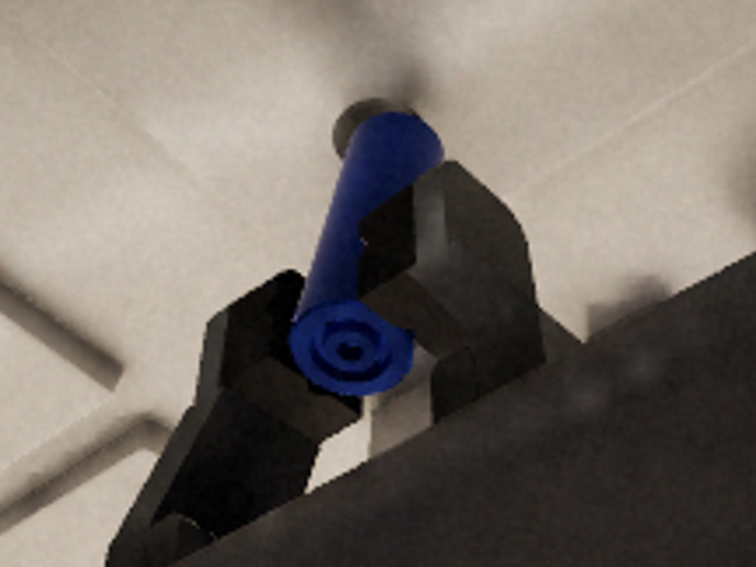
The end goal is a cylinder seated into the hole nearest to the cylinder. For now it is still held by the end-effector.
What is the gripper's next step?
Swing the cylinder's back end 4° right and 4° away from the camera, pivoting on its leading end. Shift the cylinder 3.0 mm left and 3.5 mm away from the camera. Then slide it straight in.

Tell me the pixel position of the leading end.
[396, 153]

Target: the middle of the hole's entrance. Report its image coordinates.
[380, 139]

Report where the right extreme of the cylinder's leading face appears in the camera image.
[444, 160]

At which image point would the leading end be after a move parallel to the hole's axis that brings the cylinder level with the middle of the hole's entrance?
[399, 124]

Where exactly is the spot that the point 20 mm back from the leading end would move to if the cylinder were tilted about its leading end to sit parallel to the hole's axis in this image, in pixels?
[389, 229]
